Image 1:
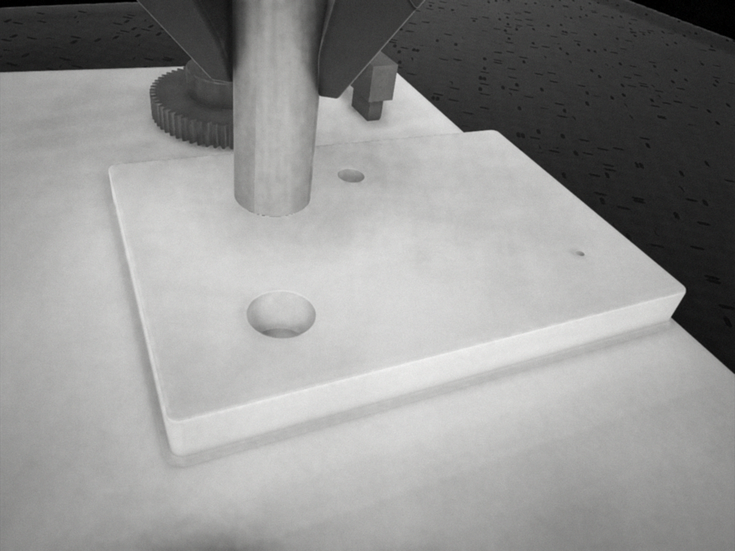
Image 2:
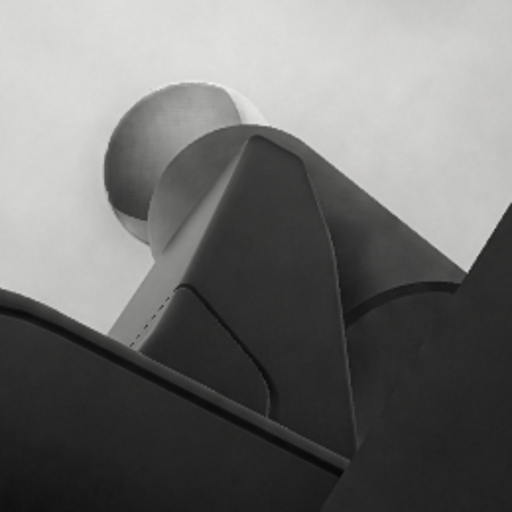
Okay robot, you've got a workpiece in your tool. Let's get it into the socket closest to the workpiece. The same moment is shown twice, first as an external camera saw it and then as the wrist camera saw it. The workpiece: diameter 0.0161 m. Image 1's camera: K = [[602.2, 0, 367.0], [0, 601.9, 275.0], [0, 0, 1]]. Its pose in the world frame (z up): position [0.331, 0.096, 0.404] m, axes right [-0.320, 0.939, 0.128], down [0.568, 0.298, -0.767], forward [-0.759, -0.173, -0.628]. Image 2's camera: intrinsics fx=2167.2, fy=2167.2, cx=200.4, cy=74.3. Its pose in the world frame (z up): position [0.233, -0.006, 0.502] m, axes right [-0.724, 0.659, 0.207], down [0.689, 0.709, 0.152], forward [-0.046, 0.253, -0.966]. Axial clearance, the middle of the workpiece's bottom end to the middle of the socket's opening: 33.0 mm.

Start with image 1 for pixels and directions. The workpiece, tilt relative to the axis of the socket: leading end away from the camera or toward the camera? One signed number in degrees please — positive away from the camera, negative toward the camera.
1

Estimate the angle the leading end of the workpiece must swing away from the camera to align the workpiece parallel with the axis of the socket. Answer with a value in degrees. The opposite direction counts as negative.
-1

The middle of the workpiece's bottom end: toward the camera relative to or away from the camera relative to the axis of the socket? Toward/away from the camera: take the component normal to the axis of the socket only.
away

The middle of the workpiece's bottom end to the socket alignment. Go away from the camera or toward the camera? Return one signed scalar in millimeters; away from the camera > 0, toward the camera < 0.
-1.2
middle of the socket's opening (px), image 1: (281, 312)
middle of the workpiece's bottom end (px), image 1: (272, 196)
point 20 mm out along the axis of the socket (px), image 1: (284, 248)
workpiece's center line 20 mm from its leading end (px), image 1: (276, 109)
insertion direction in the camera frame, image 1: [-0.13, 0.77, 0.63]
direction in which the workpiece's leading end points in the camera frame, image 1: [-0.14, 0.76, 0.64]
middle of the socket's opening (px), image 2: (190, 168)
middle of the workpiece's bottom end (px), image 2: (243, 219)
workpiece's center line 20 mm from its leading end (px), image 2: (304, 284)
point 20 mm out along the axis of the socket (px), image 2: (236, 212)
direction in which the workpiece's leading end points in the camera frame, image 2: [-0.21, -0.17, 0.96]
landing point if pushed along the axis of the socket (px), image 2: (165, 145)
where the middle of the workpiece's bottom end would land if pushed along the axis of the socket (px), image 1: (268, 309)

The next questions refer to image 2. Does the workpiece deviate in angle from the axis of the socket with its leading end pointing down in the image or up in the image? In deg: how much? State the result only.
1 degree up
